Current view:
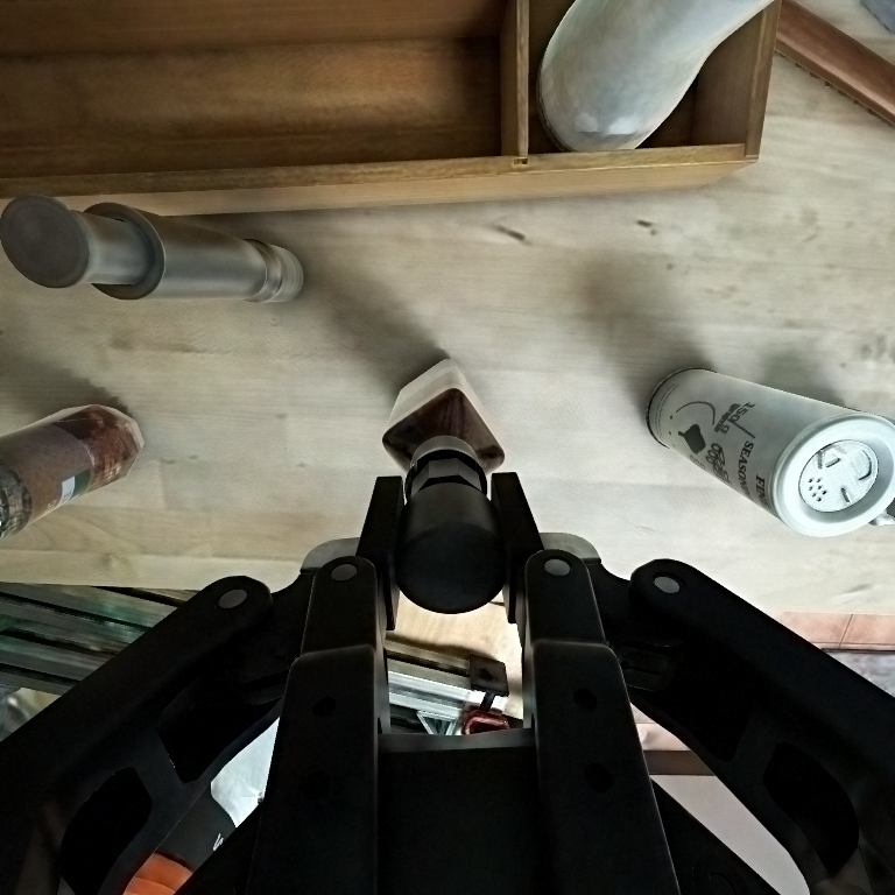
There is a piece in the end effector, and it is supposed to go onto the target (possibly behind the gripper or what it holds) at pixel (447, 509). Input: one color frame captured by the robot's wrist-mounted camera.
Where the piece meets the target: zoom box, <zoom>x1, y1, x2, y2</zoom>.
<zoom>340, 420, 510, 590</zoom>
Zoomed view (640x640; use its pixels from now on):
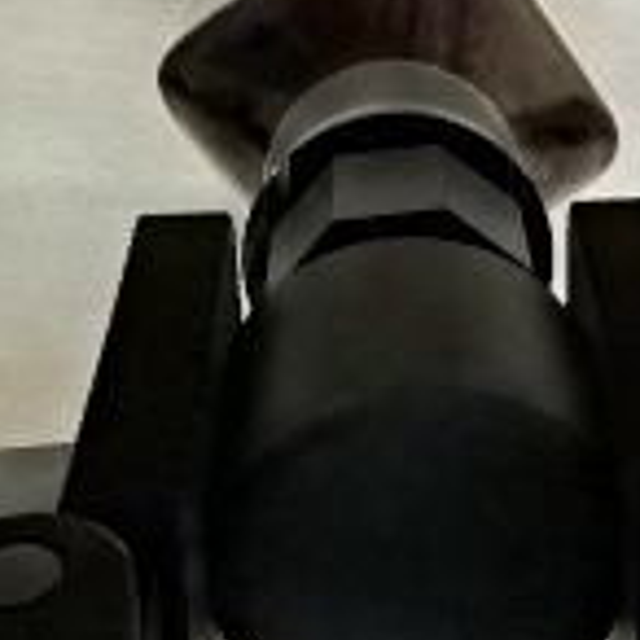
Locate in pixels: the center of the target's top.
[404, 338]
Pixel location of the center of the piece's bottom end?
[409, 400]
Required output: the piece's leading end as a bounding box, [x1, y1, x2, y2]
[220, 236, 595, 548]
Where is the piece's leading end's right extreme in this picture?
[598, 391]
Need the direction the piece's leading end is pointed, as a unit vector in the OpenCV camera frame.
[-0.02, -0.44, 0.90]
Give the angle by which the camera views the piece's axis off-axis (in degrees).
36
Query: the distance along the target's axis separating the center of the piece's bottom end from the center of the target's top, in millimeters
10.1
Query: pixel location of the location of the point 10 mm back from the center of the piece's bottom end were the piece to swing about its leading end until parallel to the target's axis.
[413, 473]
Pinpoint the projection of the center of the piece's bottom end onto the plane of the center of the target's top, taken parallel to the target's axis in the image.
[406, 336]
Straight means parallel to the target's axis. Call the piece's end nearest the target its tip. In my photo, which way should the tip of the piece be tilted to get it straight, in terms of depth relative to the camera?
Away from the camera
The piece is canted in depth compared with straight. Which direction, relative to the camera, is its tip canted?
Toward the camera
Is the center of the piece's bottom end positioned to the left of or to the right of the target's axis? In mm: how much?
0.2 mm right
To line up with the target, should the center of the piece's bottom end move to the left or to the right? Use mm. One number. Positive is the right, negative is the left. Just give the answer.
-0.2
